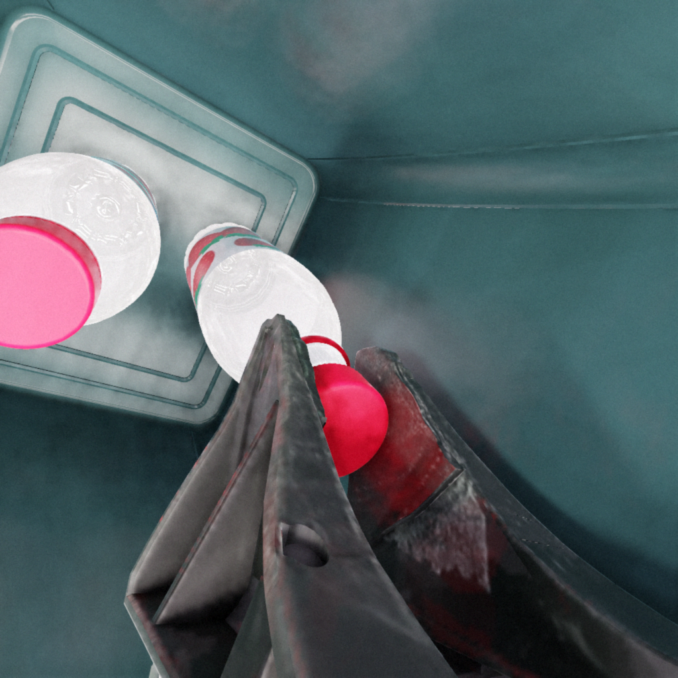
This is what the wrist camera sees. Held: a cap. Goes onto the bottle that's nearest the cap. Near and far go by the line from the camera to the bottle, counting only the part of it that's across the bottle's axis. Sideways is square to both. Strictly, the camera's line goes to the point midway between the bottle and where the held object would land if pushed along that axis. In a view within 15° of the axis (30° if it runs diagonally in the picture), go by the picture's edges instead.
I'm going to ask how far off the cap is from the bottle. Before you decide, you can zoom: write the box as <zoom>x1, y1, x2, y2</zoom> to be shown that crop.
<zoom>220, 310, 430, 520</zoom>
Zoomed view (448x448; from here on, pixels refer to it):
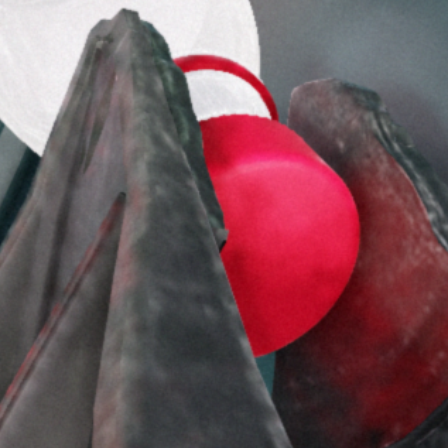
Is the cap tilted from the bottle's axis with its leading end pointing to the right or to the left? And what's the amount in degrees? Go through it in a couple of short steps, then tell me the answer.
Leading end at (222, 215)
10 mm back along its center line: (249, 250)
If it were straight, that would be at (248, 252)
The difference has a component of 1.5 px to the right
At about 7.56 px/mm, that's 1.5 / 7.56 = 0.2 mm
Its tail end leans asin(0.2 / 10) = 1° that way, so its leading end points to the left
So: left, 1 degree
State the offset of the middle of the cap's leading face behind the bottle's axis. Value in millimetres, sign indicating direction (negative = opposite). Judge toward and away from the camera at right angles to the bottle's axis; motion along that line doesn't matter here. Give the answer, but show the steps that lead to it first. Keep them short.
Leading end at (222, 215), bottle at (220, 179)
Gap along the axis ≈ 15.3 mm
Pushed straight on, it lands at (189, 168)
Its miss has a component of 28.2 px toward the viewer
Scale that way ≈ 5.26 px/mm
Offset = 28.2 / 5.26 = 5.4 mm
So: -5.4
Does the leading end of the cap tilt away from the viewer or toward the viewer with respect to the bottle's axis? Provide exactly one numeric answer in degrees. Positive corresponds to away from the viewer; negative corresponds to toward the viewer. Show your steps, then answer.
If it were straight, the cap would be seen about 36° from end-on
It's seen about 36° from end-on
Its tail end leans 36 - 36 = 0°
So: 0
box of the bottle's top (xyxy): [145, 109, 291, 247]
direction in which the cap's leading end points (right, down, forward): [-0.38, -0.33, 0.86]
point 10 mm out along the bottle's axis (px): (243, 209)
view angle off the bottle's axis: 35 degrees
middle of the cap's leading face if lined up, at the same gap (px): (256, 227)
